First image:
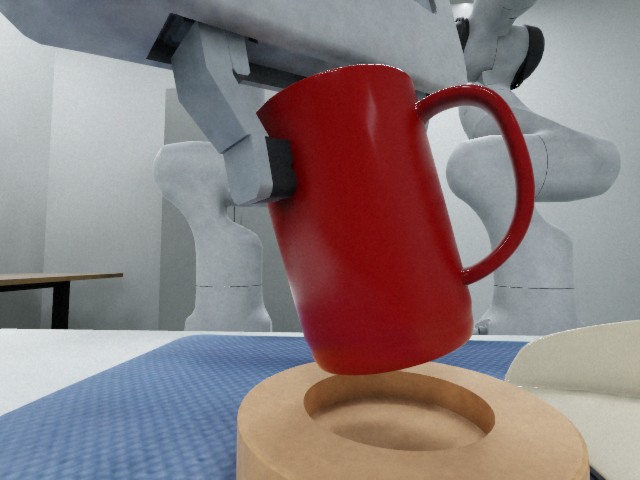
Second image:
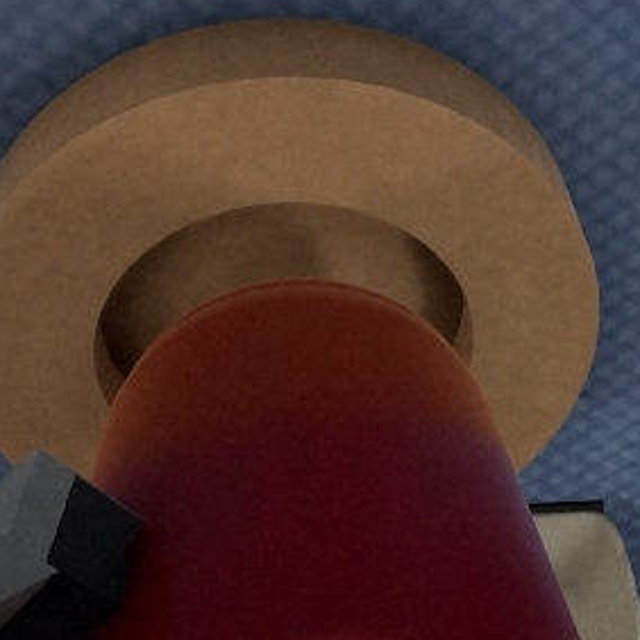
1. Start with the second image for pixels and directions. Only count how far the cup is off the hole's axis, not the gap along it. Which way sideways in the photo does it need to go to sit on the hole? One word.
left
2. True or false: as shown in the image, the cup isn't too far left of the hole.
True
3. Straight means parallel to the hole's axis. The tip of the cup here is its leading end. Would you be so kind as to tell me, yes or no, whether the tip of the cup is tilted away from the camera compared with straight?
Yes
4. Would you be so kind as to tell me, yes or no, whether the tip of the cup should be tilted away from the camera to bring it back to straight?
No
